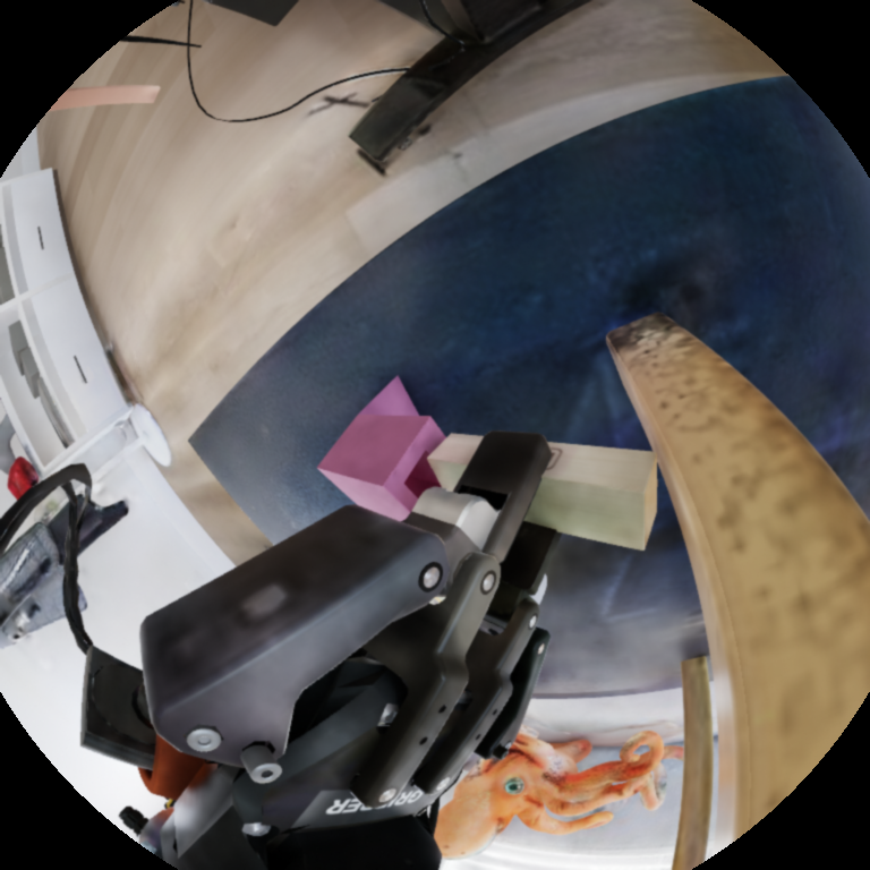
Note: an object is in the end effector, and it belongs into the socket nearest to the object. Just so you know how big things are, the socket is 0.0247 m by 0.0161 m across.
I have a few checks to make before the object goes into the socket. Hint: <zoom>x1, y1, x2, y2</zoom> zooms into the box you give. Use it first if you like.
<zoom>350, 250, 740, 640</zoom>
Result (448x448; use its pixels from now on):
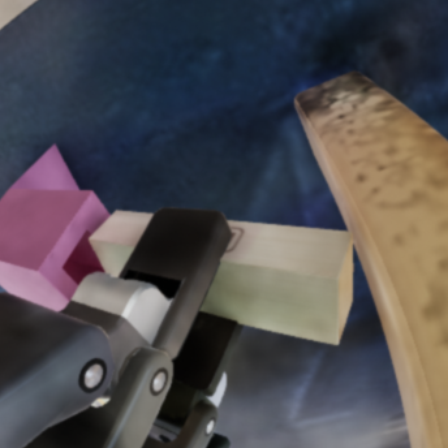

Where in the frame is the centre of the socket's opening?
(93, 270)

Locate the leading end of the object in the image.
(115, 251)

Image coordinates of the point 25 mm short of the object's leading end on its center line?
(176, 262)

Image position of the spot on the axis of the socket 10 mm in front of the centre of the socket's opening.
(115, 274)

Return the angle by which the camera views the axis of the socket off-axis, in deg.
46

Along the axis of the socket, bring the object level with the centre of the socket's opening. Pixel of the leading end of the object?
(102, 249)

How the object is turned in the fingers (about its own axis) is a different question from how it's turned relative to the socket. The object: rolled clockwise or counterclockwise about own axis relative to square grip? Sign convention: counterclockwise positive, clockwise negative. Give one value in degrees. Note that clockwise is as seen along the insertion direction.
-12

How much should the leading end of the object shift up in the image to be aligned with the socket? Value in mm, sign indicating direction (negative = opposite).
-7.5

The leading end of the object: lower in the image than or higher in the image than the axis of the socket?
Higher

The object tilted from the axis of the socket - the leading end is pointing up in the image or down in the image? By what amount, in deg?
1° up

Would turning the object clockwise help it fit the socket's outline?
No.

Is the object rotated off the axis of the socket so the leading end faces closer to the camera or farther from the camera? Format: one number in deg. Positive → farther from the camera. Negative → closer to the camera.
1

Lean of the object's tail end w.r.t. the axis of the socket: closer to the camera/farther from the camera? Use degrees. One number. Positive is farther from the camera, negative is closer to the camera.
-1

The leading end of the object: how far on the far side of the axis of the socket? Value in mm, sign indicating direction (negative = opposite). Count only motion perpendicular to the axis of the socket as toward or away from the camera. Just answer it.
2.6

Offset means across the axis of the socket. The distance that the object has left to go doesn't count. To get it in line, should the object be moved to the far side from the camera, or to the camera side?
To the camera side, 2.6 mm.
